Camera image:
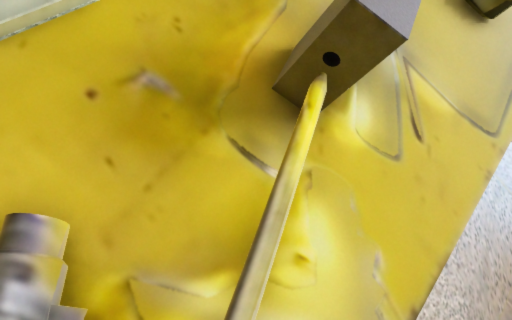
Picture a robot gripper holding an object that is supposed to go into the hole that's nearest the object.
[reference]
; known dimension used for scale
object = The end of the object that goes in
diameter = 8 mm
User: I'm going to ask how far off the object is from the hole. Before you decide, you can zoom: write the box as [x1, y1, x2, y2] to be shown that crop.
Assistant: [260, 20, 370, 130]
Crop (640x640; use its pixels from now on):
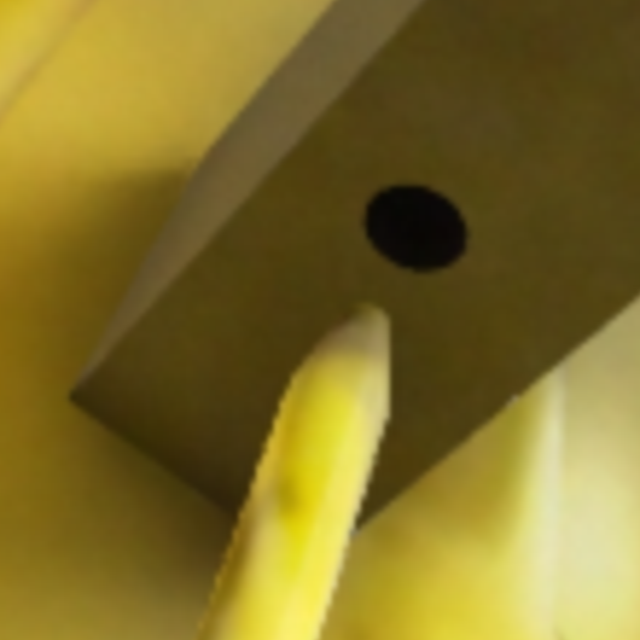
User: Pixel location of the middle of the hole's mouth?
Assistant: (415,228)
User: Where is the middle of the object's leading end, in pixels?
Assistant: (364,323)
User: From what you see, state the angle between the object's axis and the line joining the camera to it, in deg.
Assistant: 34°
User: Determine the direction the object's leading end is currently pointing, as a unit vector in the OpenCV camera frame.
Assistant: [0.30, -0.69, 0.66]
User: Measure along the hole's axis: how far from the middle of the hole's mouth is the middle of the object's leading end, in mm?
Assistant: 13 mm
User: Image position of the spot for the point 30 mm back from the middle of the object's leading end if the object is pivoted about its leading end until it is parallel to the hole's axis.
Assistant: (238,587)
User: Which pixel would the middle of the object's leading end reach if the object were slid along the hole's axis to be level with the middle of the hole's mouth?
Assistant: (412,222)
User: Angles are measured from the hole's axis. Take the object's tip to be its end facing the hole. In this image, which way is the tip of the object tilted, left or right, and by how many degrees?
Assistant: Left, 4 degrees
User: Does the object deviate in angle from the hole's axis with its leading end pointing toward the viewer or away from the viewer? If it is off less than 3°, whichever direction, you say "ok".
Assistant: away
